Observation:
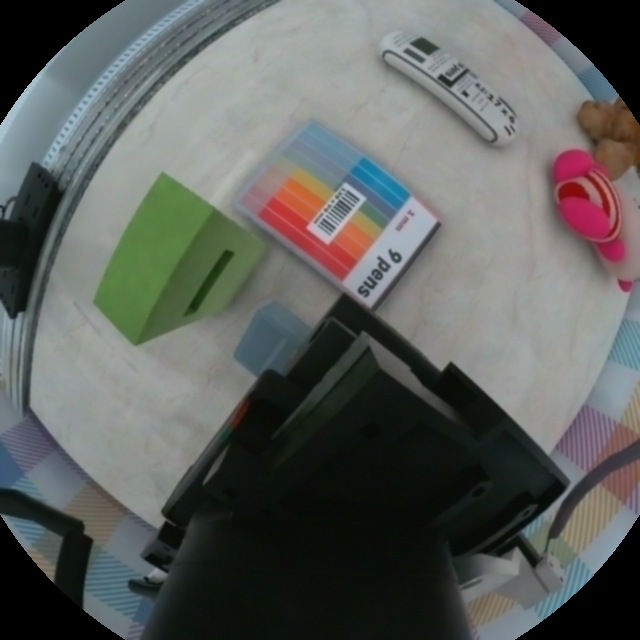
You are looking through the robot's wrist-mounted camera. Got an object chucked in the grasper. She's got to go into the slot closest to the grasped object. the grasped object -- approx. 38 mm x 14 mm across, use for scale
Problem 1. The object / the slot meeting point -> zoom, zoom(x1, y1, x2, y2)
zoom(130, 240, 310, 420)
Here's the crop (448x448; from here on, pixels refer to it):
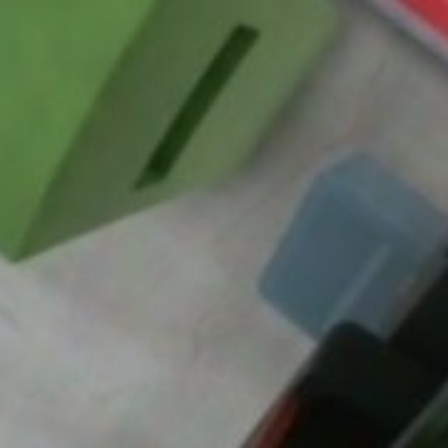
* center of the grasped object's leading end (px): (299, 218)
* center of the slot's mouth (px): (195, 108)
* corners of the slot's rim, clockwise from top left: (237, 23), (262, 31), (164, 181), (129, 192)
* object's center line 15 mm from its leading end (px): (356, 265)
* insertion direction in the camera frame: [-0.79, -0.60, -0.12]
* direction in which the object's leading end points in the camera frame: [-0.79, -0.62, -0.01]
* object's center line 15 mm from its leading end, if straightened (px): (358, 263)
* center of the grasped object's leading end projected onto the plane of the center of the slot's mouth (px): (181, 126)
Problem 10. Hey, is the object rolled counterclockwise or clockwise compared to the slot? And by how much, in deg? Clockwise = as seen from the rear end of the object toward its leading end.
counterclockwise, 23 deg
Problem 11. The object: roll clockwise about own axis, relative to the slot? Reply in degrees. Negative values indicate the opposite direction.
-23
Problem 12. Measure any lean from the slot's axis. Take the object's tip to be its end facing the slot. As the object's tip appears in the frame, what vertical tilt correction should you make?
Tip tilted down
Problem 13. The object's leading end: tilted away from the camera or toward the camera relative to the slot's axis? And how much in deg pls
away, 6 deg
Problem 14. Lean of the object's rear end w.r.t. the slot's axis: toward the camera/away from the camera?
toward
